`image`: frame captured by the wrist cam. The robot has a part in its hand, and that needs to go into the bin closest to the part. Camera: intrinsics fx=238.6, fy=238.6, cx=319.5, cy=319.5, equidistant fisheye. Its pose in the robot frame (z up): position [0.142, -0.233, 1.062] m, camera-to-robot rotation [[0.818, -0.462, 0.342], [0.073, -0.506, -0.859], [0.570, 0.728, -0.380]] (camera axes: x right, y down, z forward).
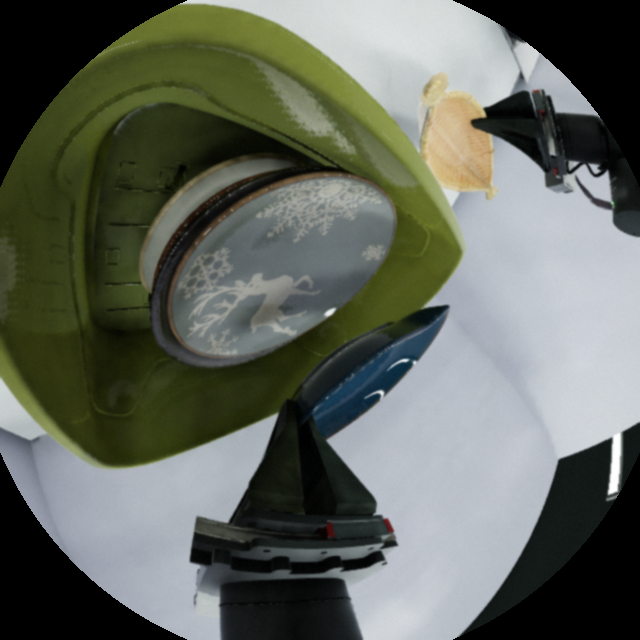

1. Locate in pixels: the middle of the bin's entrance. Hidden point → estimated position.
[326, 351]
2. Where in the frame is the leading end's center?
[340, 373]
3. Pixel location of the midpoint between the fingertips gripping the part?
[287, 418]
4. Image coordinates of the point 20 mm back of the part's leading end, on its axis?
[355, 390]
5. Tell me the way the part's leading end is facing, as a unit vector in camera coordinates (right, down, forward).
[-0.59, -0.63, 0.51]
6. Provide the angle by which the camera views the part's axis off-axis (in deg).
72.6
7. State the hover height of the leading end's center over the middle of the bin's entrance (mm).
18.1
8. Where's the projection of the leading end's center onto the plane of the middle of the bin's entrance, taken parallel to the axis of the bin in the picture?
[328, 357]
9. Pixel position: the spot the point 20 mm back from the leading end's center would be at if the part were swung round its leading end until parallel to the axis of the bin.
[354, 392]
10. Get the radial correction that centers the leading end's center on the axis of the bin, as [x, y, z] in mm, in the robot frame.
[-4.8, 20.1, 0.0]
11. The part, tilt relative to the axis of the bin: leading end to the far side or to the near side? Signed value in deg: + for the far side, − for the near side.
+8.4
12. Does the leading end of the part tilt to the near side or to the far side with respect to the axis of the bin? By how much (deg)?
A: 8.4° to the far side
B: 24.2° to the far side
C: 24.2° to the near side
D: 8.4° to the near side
A
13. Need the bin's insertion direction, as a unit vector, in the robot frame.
[0.00, 0.00, -1.00]
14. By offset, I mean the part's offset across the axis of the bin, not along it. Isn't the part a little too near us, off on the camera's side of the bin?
No
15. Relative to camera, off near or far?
Far
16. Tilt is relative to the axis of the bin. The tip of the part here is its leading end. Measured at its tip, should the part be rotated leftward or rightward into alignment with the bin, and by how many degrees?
Rightward, 3.6°
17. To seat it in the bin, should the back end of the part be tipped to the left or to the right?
left
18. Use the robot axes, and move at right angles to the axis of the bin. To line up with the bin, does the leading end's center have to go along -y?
no
